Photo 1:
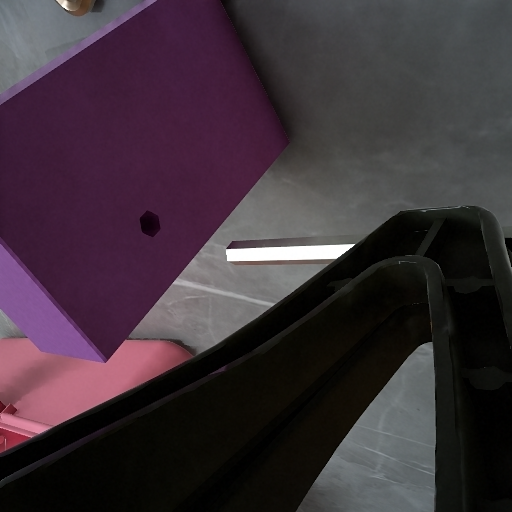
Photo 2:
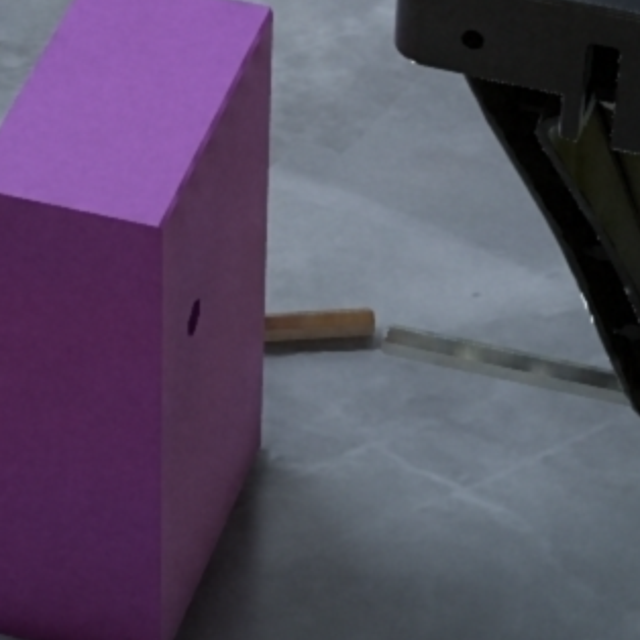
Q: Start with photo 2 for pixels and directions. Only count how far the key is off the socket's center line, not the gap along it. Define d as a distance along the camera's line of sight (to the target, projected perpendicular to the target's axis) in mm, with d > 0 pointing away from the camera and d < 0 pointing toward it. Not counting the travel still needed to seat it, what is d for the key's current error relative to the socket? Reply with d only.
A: -7.4

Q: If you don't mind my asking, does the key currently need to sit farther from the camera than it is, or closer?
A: farther

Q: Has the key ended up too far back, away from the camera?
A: No

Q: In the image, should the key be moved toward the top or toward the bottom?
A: Bottom

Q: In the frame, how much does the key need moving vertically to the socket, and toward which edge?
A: 3.0 mm, toward the bottom edge

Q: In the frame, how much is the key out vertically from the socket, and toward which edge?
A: 3.0 mm, toward the top edge
